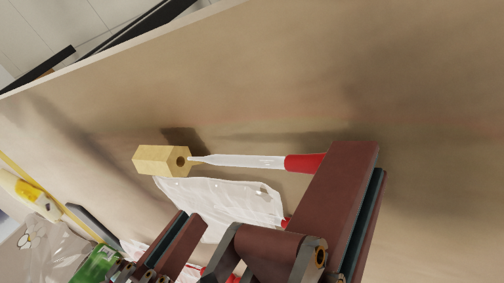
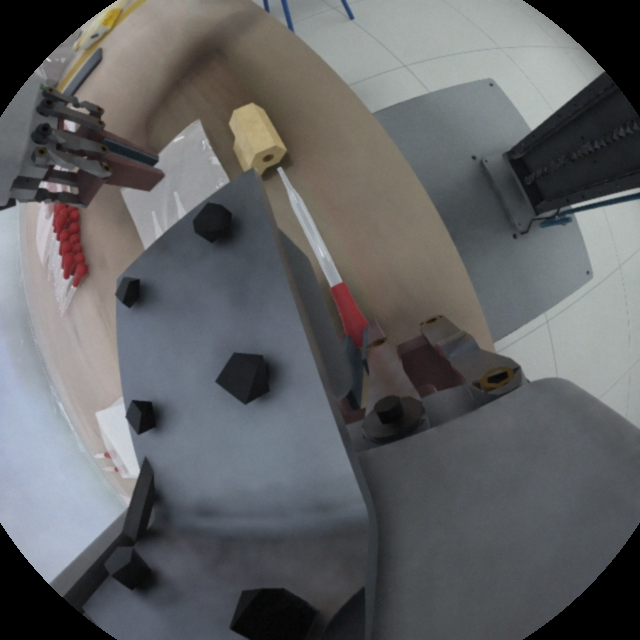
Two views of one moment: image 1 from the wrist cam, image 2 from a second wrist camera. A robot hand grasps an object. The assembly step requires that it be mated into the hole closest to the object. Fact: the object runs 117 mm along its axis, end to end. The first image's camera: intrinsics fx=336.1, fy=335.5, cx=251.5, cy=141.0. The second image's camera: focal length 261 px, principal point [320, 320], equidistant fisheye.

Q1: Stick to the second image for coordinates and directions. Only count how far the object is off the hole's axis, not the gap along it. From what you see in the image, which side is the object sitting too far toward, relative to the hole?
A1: The right
